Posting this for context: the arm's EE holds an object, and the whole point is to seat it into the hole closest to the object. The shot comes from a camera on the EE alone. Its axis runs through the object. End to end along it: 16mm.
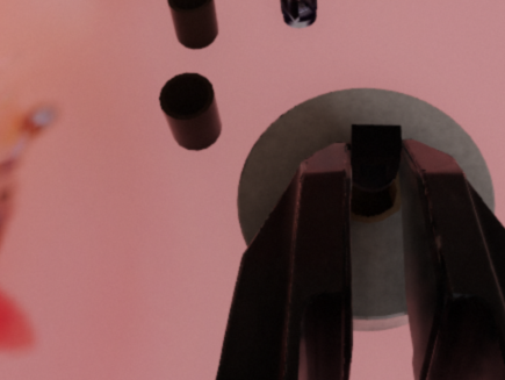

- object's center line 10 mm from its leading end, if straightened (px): [373, 146]
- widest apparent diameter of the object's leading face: 51 px
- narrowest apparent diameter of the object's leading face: 47 px
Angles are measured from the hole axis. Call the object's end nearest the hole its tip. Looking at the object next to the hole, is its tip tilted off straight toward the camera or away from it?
Its tip is tilted off away from the camera.
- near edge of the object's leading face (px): [368, 193]
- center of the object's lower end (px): [371, 169]
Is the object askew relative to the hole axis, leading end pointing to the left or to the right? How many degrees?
left, 1°
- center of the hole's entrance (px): [367, 189]
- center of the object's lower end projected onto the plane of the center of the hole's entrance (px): [370, 181]
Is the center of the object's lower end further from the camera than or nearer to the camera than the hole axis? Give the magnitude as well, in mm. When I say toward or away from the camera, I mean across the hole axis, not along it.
further, 2 mm
